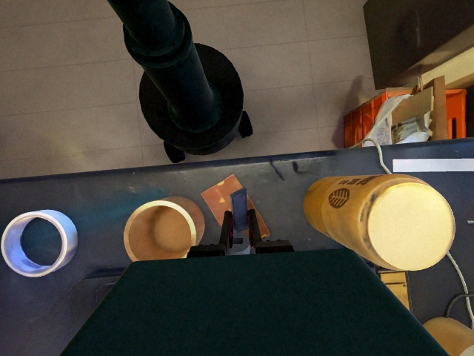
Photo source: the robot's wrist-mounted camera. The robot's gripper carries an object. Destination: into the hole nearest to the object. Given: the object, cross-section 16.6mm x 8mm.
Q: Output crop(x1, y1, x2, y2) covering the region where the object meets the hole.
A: crop(190, 170, 290, 270)
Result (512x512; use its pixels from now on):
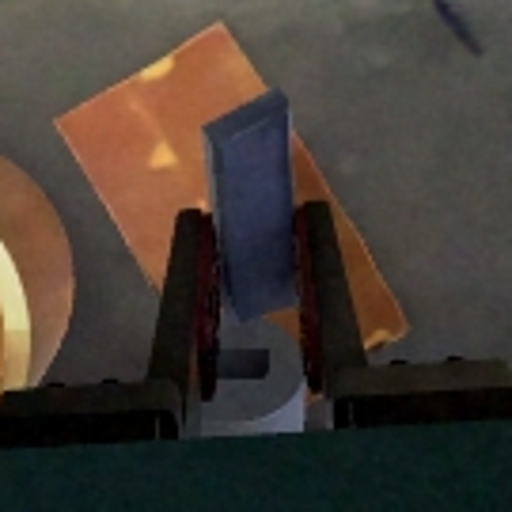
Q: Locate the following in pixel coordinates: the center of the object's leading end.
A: (262, 308)
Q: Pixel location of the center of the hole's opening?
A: (231, 363)
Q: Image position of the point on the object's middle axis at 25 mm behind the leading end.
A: (254, 216)
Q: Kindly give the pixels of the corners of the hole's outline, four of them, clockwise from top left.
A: (194, 349), (268, 349), (269, 378), (192, 378)
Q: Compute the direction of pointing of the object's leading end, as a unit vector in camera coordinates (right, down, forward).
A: [0.08, 0.89, 0.45]
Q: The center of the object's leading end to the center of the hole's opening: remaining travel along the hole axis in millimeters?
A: 21 mm
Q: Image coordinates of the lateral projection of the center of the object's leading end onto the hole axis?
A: (231, 293)
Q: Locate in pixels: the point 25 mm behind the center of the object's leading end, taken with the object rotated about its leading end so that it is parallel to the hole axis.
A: (264, 216)
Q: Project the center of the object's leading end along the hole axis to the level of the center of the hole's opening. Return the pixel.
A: (261, 379)
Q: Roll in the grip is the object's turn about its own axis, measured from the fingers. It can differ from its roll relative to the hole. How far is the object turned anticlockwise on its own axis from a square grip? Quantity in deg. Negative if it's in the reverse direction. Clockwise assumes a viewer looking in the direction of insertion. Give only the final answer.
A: 19
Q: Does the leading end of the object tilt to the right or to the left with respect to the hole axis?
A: Right
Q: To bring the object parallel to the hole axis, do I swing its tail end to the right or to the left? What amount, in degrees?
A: Right, 5°
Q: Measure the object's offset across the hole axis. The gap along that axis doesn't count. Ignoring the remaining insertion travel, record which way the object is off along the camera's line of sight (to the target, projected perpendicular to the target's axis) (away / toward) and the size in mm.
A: Toward, 5 mm
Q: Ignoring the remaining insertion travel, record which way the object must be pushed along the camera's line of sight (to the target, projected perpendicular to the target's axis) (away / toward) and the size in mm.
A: Away, 5 mm
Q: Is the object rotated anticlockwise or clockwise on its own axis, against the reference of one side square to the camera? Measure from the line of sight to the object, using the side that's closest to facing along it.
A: Anticlockwise
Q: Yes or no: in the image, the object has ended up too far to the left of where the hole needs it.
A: No
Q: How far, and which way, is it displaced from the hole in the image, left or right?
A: 7 mm right
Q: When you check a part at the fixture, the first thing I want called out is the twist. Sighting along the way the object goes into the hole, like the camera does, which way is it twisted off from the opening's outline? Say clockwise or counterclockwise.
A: counterclockwise
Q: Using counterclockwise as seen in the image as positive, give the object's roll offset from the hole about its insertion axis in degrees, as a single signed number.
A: 19
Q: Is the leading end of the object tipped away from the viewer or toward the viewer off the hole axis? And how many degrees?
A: 0°
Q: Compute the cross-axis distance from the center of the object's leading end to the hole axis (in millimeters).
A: 8 mm
